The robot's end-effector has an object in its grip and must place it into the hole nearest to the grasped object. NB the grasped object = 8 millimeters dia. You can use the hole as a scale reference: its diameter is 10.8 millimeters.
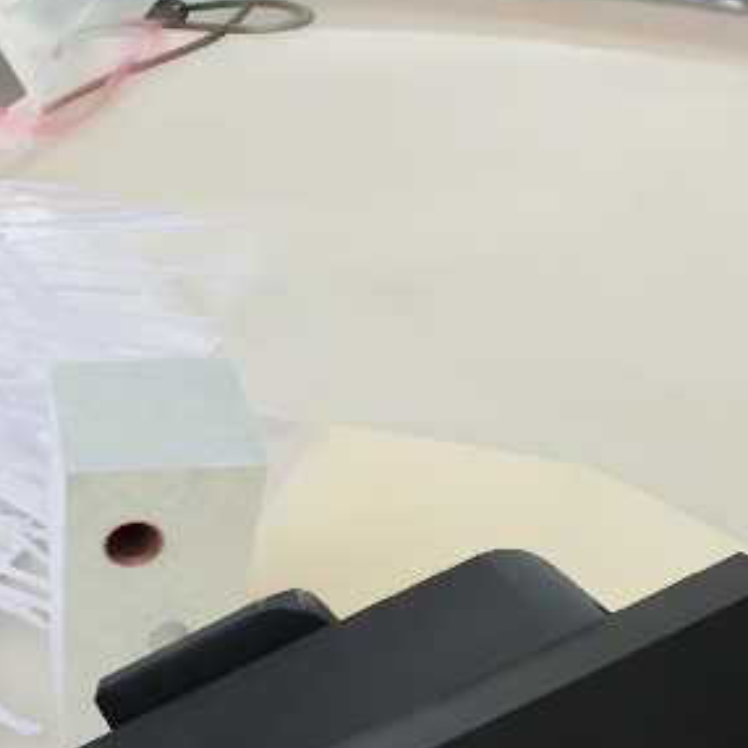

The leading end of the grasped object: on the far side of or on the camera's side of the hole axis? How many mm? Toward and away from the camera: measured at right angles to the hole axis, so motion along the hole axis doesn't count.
2.0 mm to the far side

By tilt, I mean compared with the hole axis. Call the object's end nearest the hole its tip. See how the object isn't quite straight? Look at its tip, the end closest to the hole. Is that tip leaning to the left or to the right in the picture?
Left

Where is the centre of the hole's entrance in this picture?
(133, 544)

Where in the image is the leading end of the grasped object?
(166, 637)

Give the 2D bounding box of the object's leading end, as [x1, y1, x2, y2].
[146, 619, 187, 653]

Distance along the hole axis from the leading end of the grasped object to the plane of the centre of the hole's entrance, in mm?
23.5 mm

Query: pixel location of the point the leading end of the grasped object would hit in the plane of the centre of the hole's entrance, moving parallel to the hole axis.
(148, 548)
